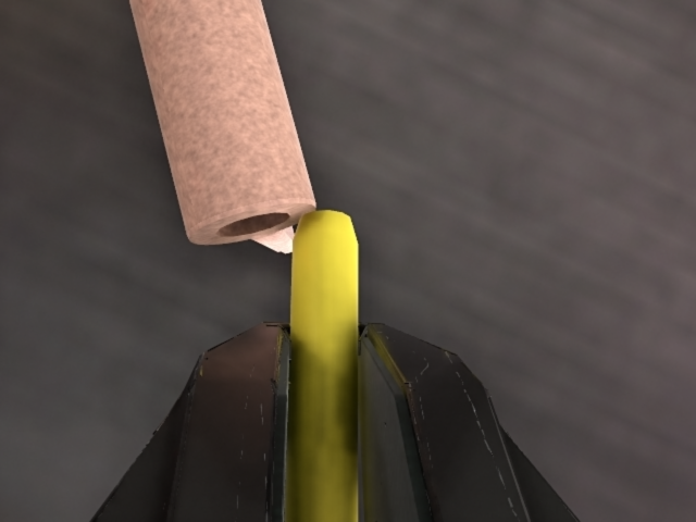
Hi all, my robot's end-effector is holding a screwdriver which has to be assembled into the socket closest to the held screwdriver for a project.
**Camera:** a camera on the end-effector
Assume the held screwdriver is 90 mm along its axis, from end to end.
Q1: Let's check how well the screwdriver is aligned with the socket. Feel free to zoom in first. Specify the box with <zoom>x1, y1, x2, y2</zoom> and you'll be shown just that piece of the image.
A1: <zoom>170, 130, 490, 450</zoom>
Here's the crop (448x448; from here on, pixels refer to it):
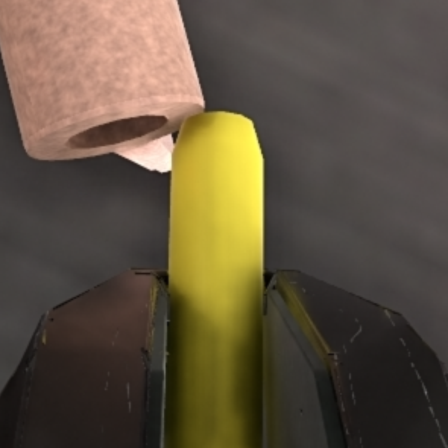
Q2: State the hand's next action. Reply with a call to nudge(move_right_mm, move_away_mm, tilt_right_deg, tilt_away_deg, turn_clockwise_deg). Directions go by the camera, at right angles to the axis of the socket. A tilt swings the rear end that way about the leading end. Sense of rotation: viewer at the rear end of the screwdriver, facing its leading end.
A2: nudge(-9.1, -2.2, 15, 12, 0)
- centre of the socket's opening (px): (116, 132)
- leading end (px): (218, 126)
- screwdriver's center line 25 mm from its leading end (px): (214, 398)
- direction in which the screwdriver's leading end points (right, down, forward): [0.00, -0.94, 0.34]
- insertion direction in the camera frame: [-0.26, -0.95, 0.14]
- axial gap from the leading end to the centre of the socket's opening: 0.1 cm
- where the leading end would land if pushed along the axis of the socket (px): (214, 112)
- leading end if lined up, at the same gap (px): (120, 146)
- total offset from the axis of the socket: 0.9 cm
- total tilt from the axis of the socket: 19.2°
